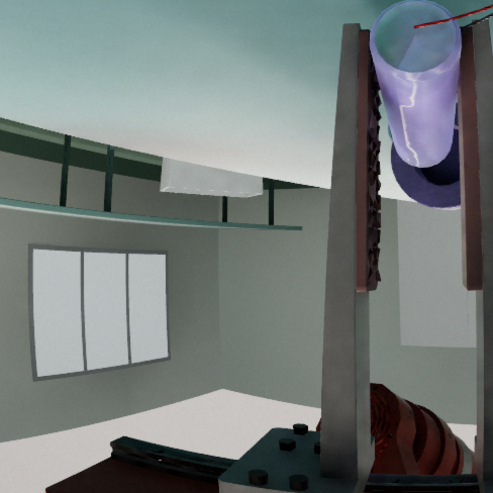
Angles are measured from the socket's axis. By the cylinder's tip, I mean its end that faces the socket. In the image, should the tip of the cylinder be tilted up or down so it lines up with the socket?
up
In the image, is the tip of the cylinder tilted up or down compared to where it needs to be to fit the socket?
down
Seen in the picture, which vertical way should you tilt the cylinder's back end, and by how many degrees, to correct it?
Down, 8°
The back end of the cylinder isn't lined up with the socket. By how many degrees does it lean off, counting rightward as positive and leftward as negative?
+13°
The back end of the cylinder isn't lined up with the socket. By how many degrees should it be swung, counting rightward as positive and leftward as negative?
-13°
